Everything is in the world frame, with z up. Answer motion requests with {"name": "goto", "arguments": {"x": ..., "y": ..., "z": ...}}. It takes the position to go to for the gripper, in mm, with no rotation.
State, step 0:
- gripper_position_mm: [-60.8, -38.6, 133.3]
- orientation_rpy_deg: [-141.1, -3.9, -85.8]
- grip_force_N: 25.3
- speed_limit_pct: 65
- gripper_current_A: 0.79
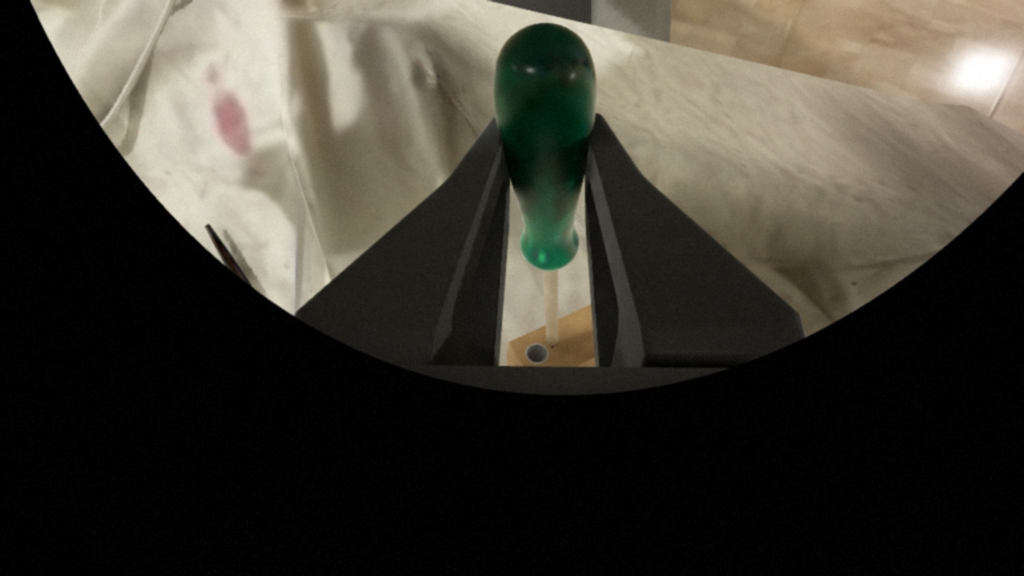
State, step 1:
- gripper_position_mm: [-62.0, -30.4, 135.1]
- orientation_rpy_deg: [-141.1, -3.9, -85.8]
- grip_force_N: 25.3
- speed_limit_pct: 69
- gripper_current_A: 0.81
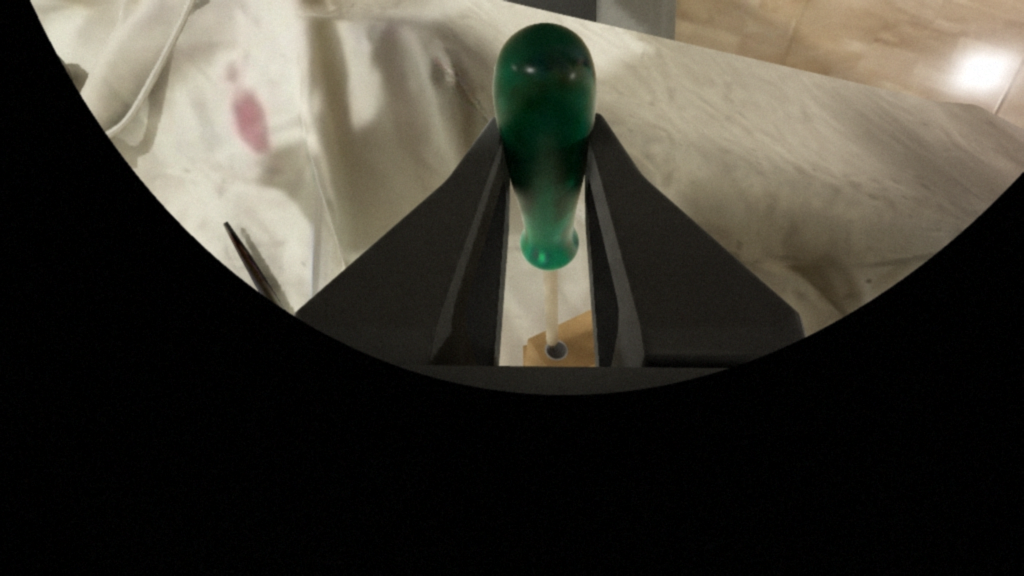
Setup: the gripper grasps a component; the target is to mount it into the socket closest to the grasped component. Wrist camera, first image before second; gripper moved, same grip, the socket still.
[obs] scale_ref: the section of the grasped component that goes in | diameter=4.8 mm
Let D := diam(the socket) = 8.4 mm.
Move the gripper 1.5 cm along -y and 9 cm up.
{"name": "goto", "arguments": {"x": -62.0, "y": -45.4, "z": 225.1}}
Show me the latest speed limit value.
69%
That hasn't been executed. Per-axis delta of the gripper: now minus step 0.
[-1.2, 8.2, 1.8]
